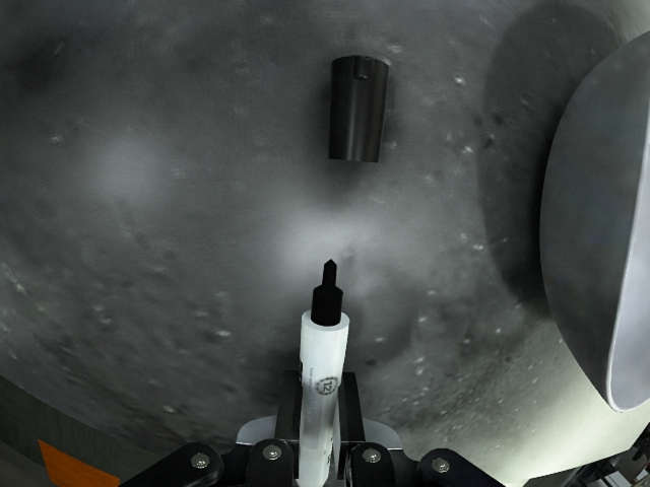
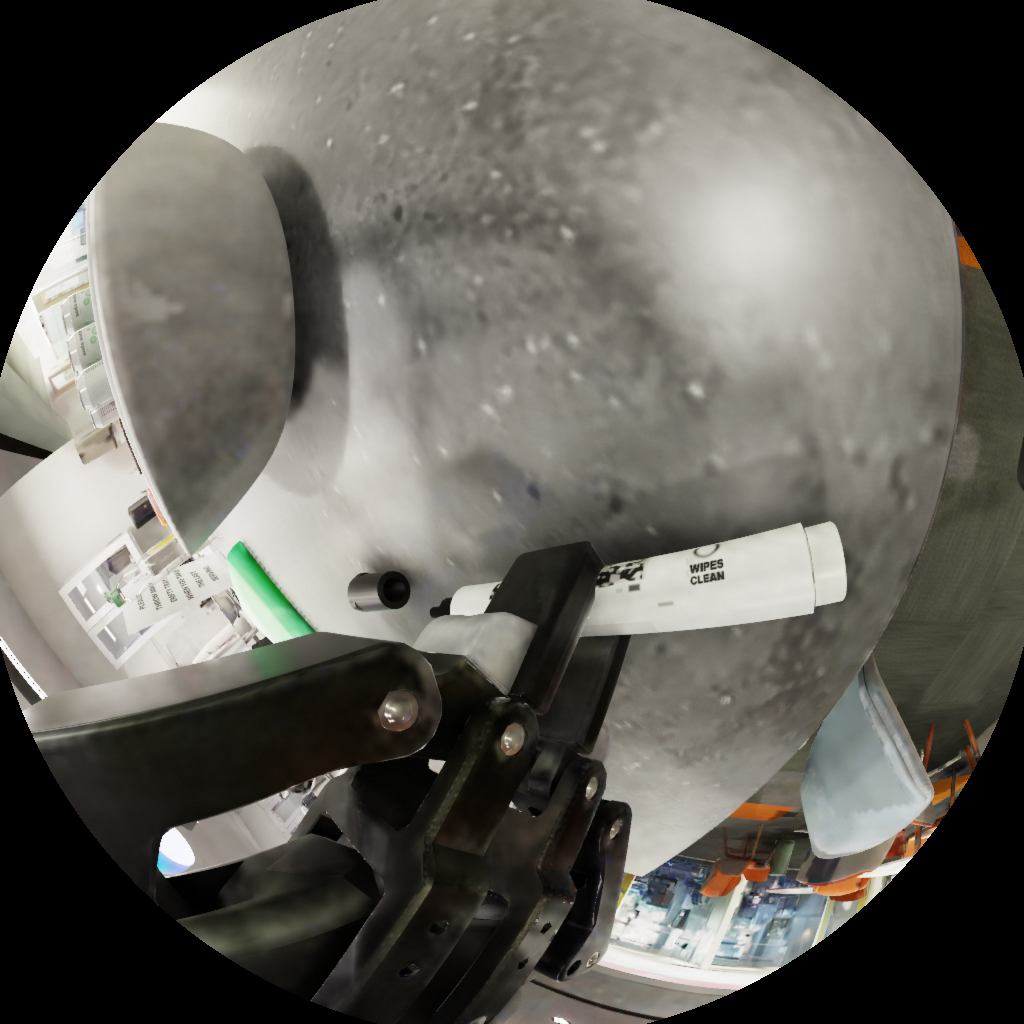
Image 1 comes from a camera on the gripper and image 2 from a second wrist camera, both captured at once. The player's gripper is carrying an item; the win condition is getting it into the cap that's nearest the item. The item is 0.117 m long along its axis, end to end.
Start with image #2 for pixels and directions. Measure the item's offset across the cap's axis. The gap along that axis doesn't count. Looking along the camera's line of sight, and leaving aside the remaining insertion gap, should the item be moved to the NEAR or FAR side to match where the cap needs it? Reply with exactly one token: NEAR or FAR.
FAR
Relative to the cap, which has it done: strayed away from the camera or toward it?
toward
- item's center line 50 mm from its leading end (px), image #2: x=546, y=606
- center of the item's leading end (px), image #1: x=331, y=258
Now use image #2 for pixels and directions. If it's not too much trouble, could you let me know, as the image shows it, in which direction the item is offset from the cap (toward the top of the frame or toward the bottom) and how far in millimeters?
Toward the bottom of the frame, 9.5 mm
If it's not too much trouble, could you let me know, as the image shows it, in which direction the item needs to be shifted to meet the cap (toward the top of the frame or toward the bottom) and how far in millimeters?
Toward the top of the frame, 9.5 mm
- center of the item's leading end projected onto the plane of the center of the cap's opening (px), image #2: x=390, y=613
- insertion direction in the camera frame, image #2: [-0.73, 0.22, 0.65]
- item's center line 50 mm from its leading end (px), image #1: x=319, y=385
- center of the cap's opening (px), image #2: x=394, y=590
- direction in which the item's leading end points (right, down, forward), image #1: [0.08, -0.96, -0.27]
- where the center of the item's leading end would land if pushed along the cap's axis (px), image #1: x=338, y=159
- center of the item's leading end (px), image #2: x=431, y=612
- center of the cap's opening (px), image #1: x=353, y=160
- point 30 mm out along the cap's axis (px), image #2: x=434, y=585
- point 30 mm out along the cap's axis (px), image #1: x=345, y=252
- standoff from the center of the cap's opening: 29.9 mm
